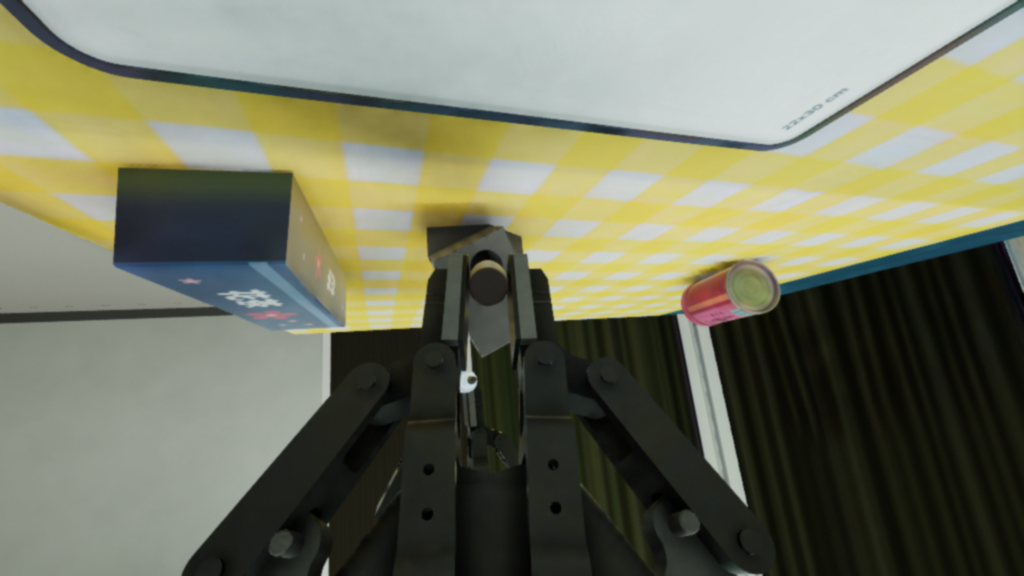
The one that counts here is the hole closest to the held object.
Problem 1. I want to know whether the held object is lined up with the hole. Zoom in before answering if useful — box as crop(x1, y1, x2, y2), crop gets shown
crop(450, 200, 580, 330)
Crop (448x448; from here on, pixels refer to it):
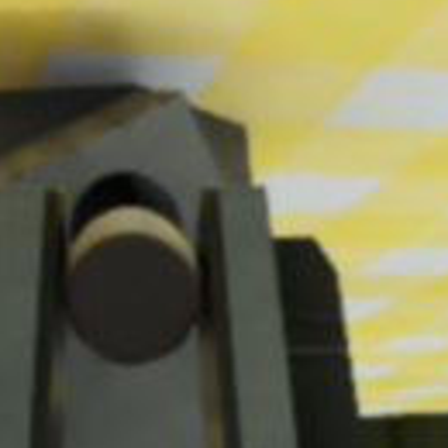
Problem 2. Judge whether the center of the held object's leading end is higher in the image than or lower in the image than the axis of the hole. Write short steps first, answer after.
Leading end at (130, 265), hole at (126, 229)
Gap along the axis ≈ 16.8 mm
Pushed straight in, it lands at (105, 251)
Its miss has a component of 21.5 px down in the image
Scale that way ≈ 6.88 px/mm
Offset = 21.5 / 6.88 = 3.1 mm
Final answer: lower
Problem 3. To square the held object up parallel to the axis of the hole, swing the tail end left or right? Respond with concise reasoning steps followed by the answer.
Leading end at (130, 265)
30 mm back along its center line: (131, 283)
If it were straight, that would be at (187, 298)
The difference has a component of 55.1 px left
At about 8.78 px/mm, that's 55.1 / 8.78 = 6.3 mm
Its tail end leans asin(6.3 / 30) = 12° that way, so its leading end points right
Final answer: right
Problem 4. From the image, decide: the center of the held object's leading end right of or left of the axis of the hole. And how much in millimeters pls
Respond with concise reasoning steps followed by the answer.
Leading end at (130, 265), hole at (126, 229)
Gap along the axis ≈ 16.8 mm
Pushed straight in, it lands at (105, 251)
Its miss has a component of 21.2 px left
Scale that way ≈ 6.79 px/mm
Offset = 21.2 / 6.79 = 3.1 mm
Final answer: 3.1 mm left
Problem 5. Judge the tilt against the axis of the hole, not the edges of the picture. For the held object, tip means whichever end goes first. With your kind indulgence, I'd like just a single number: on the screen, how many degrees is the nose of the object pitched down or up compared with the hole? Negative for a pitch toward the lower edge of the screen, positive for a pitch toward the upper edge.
-4°
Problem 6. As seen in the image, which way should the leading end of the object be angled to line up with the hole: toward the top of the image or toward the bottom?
top
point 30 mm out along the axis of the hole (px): (177, 252)
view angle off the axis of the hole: 13°
